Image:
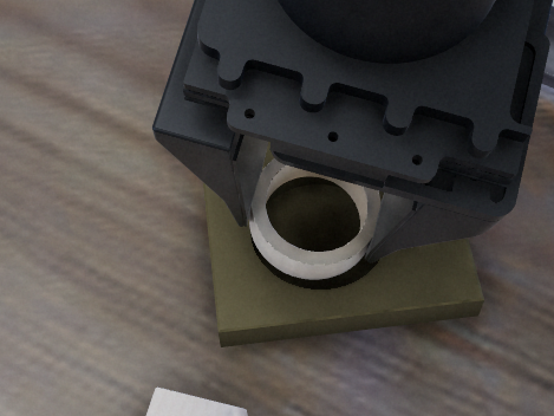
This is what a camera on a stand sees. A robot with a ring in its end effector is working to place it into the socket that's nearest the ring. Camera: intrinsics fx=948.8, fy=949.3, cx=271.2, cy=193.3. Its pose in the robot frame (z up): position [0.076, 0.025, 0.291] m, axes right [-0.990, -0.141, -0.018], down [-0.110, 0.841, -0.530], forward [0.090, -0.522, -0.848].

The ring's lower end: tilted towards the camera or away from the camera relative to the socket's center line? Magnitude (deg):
8° away

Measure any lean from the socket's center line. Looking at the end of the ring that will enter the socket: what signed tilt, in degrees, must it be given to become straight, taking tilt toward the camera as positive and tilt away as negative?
8°

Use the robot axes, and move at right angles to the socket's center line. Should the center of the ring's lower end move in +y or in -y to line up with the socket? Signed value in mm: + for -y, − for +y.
0.1

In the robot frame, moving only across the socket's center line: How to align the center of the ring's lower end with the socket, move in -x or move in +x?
-x

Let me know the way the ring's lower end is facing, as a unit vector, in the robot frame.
[0.11, -0.13, -0.98]

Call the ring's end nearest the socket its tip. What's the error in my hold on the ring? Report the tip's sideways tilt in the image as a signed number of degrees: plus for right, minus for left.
-6°

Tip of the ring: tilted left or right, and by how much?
Left by 6°

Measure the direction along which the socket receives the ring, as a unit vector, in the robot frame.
[0.00, 0.00, -1.00]

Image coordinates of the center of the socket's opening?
(319, 227)

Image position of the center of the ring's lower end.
(311, 221)

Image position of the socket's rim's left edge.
(250, 224)

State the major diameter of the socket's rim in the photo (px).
138

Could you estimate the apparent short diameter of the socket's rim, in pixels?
118

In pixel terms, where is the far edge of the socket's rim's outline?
(321, 170)

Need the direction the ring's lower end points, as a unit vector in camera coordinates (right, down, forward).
[-0.07, 0.40, 0.91]

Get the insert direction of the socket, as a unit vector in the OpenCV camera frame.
[0.02, 0.53, 0.85]

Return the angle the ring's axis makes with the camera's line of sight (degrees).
23

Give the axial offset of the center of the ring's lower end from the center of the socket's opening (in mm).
4.1

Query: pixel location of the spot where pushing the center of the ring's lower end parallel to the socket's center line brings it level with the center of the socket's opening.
(311, 227)
